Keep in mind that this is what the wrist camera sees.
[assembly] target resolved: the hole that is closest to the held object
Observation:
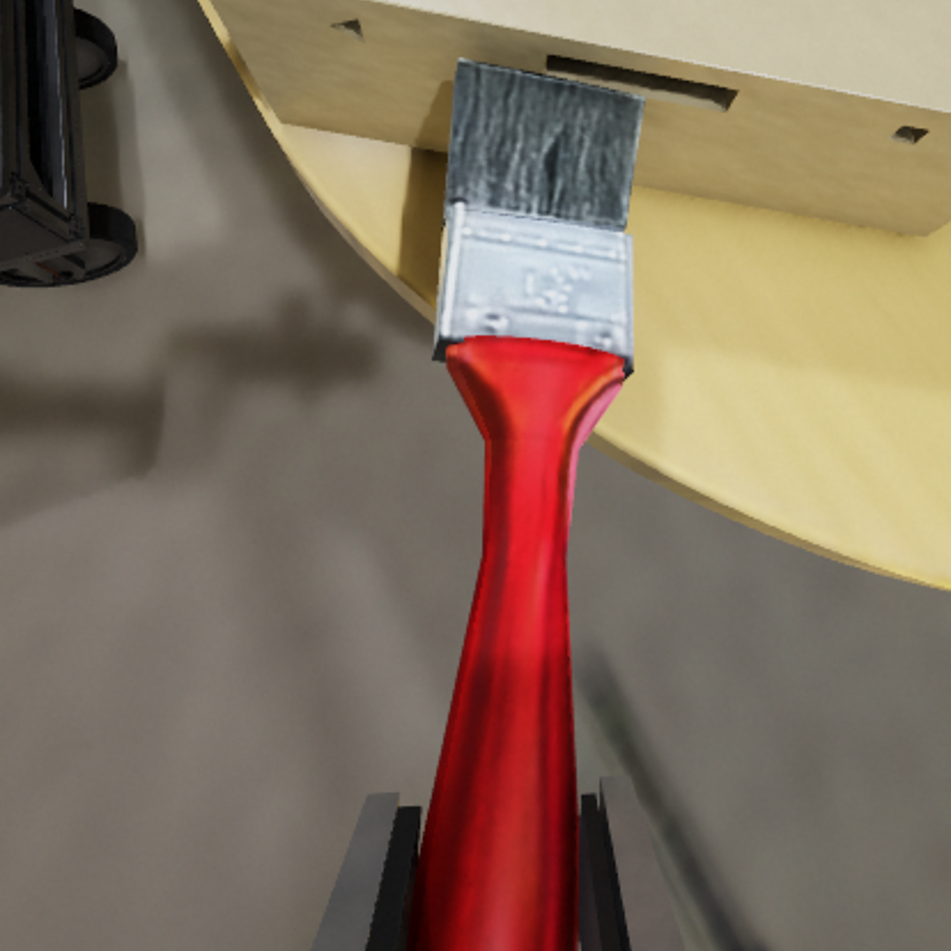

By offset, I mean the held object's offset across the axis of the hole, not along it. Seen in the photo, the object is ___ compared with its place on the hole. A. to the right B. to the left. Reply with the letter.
B
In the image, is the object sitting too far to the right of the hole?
No
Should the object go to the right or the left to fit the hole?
It should go to the right.
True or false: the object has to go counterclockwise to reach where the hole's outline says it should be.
True.
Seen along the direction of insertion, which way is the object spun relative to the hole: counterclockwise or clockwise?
It's spun clockwise.
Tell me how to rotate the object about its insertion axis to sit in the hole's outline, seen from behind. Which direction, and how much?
Counterclockwise, 9 degrees
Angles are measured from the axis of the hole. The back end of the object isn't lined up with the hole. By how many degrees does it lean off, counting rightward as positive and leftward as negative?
+7°
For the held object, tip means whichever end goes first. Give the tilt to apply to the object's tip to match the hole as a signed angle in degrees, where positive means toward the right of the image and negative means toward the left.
+7°
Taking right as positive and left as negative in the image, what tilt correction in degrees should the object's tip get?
7°
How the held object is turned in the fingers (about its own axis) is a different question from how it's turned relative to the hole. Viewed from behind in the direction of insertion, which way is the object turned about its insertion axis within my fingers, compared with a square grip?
Clockwise
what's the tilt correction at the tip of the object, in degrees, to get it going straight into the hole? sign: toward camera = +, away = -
+8°
